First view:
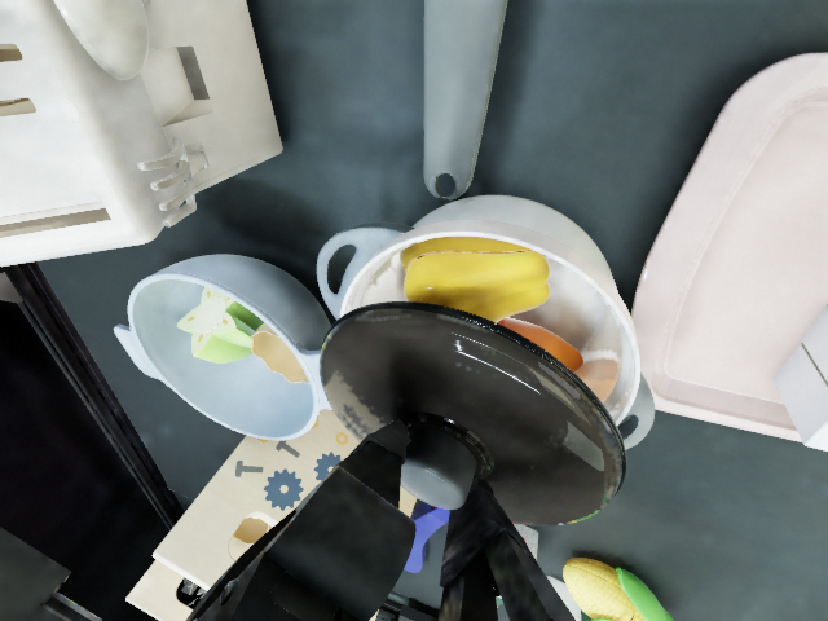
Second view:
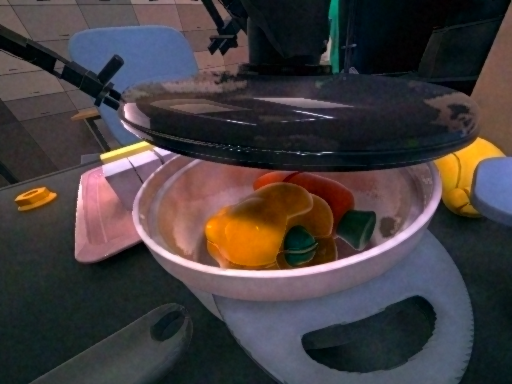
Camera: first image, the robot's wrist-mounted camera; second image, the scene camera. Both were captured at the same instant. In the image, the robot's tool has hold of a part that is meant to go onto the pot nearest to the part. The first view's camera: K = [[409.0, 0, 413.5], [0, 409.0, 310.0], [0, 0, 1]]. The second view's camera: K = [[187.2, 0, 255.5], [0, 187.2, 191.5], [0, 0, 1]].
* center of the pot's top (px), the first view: (473, 368)
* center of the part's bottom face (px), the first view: (454, 419)
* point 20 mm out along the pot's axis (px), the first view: (461, 406)
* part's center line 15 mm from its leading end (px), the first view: (439, 454)
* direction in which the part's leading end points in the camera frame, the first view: [0.43, -0.62, 0.65]
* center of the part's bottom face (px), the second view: (282, 107)
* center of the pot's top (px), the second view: (269, 158)
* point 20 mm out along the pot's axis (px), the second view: (264, 111)
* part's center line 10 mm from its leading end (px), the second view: (285, 79)
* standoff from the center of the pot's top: 19.8 mm
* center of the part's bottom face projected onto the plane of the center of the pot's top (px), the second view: (285, 152)
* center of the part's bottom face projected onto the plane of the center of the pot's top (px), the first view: (466, 382)

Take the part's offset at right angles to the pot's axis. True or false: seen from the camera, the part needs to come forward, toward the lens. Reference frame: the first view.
True

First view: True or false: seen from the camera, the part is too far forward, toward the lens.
False

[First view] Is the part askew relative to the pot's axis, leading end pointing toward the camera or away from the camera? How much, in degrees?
7.5 degrees toward

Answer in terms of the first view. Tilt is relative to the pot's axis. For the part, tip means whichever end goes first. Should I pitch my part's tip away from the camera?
Yes.

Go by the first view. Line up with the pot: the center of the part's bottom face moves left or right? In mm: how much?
0.7 mm right

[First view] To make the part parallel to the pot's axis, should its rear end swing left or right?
right

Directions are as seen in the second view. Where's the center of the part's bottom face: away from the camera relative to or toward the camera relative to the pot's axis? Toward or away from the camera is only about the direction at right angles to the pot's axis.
away

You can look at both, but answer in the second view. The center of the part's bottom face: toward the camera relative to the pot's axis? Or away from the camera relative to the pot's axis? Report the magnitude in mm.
4.2 mm away
